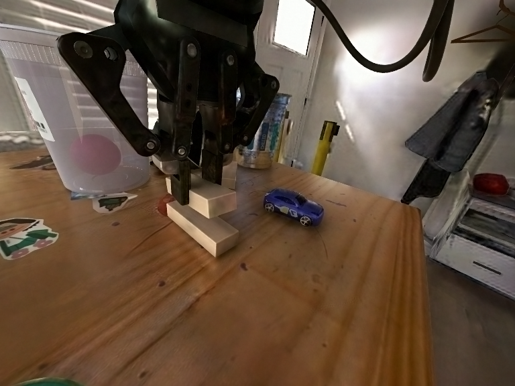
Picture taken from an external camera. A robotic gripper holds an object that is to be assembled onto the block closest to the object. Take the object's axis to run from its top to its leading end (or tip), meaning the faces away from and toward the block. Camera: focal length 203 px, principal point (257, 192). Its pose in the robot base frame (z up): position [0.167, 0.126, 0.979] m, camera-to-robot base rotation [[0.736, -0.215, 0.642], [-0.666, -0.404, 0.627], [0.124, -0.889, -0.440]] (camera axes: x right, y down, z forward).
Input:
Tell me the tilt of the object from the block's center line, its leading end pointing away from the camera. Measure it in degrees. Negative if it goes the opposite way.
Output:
-8.2
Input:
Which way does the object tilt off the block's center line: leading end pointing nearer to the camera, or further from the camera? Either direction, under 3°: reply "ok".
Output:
nearer
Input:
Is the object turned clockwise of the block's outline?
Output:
Yes.
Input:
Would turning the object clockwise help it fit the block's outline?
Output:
No.
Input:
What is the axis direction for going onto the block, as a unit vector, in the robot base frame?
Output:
[0.00, 0.00, -1.00]
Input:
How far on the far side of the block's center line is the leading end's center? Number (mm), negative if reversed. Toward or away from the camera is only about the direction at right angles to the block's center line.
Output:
-1.1
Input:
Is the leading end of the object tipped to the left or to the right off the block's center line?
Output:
right
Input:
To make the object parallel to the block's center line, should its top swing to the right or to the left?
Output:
right
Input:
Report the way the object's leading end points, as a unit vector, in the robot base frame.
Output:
[0.01, -0.17, -0.99]
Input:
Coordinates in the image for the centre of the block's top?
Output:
(200, 216)
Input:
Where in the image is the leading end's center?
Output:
(198, 200)
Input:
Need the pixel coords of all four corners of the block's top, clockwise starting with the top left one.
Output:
(165, 203), (189, 196), (239, 230), (215, 243)
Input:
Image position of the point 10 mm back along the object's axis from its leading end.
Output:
(197, 188)
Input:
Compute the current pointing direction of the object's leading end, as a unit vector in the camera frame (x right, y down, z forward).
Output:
[0.00, 0.94, 0.34]
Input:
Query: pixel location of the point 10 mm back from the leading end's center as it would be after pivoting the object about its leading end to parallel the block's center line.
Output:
(198, 189)
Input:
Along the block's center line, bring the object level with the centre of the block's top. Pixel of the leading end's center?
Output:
(198, 216)
